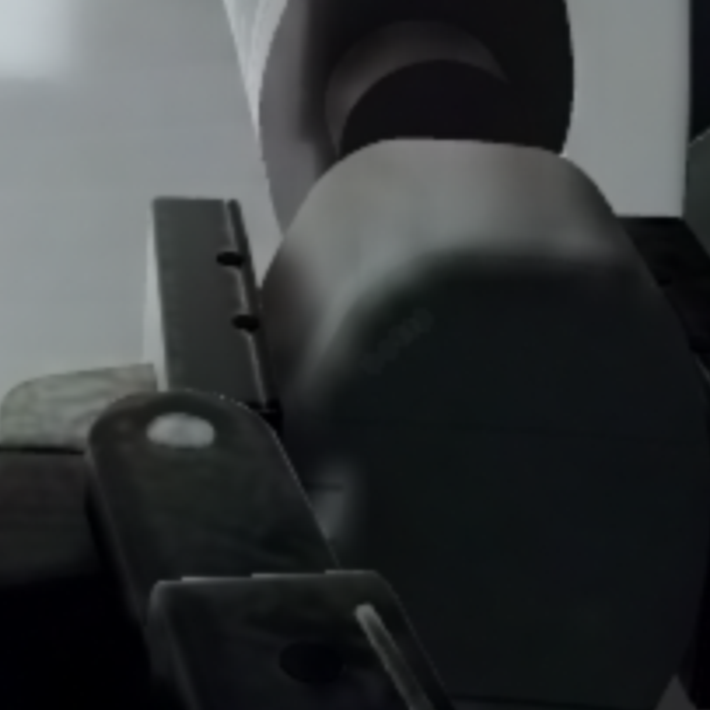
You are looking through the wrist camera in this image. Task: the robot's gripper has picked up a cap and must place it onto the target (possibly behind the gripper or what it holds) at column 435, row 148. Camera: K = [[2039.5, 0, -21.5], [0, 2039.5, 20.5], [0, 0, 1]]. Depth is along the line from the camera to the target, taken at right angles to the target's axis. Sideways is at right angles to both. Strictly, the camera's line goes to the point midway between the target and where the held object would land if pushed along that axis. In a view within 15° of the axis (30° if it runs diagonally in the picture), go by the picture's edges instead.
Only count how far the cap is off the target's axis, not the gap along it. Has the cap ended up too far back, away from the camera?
Yes
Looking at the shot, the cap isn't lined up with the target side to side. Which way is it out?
Left
